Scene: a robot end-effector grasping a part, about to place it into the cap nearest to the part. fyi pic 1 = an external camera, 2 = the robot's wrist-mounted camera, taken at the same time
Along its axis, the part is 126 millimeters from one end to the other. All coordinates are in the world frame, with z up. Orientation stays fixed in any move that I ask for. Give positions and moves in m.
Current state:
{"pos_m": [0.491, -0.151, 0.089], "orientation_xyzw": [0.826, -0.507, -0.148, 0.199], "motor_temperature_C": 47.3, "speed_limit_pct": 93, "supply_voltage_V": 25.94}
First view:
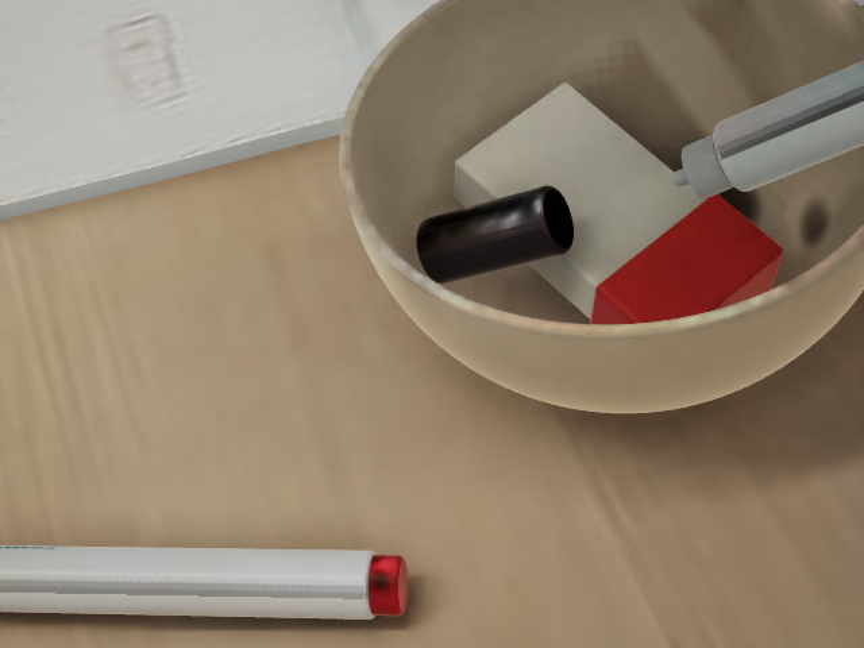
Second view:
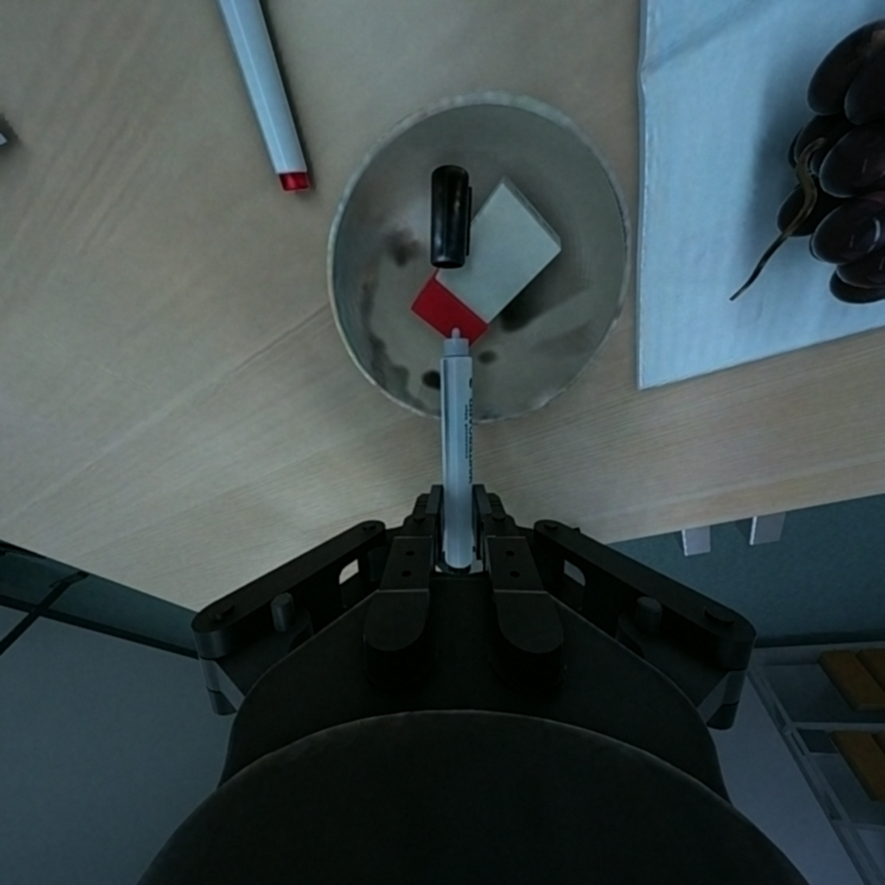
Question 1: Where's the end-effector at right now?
[0.491, -0.151, 0.089]
